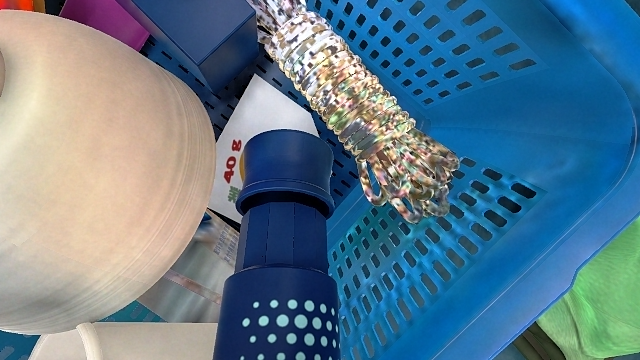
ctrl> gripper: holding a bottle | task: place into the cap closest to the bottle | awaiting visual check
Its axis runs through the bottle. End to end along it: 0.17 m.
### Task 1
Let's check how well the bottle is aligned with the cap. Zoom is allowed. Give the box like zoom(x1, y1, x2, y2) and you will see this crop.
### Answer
zoom(120, 70, 410, 360)
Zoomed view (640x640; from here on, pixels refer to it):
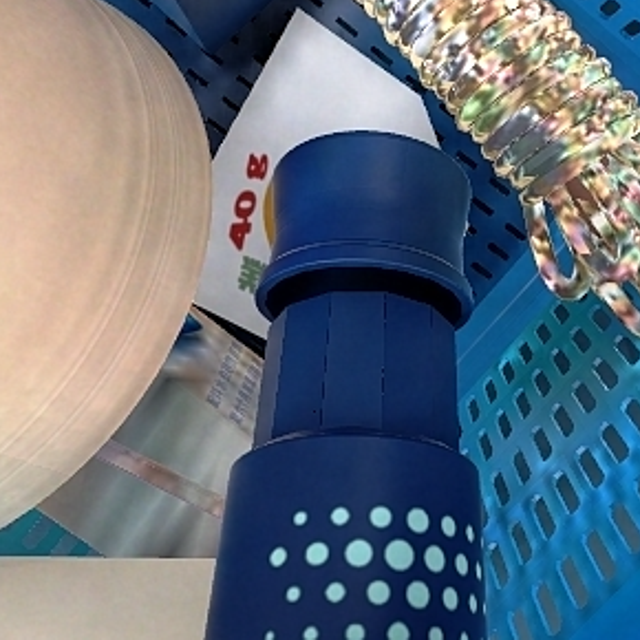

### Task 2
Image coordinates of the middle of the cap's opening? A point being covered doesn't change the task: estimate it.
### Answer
(365, 310)

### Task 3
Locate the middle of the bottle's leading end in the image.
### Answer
(363, 338)

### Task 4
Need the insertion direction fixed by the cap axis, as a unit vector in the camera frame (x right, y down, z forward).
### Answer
[0.01, -0.88, 0.48]

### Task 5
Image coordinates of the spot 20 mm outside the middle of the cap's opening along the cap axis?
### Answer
(359, 399)

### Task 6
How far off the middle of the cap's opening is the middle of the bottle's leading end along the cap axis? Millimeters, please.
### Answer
5 mm

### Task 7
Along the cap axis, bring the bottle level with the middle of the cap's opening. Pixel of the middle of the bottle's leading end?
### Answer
(364, 319)

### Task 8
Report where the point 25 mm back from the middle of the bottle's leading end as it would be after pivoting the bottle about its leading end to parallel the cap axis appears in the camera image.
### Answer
(356, 452)

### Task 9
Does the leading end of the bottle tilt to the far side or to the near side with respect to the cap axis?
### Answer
Far side

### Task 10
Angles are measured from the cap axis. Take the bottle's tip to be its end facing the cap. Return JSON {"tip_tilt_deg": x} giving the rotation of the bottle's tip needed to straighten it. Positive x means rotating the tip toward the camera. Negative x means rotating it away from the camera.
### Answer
{"tip_tilt_deg": 7}

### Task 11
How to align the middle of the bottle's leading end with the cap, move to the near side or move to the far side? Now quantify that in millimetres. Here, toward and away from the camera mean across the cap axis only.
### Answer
5 mm to the near side

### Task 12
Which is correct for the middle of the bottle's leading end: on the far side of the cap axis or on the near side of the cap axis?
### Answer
Far side

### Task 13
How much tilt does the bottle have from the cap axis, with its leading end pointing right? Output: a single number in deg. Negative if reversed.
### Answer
-1

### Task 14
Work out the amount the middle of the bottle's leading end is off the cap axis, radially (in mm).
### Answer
5
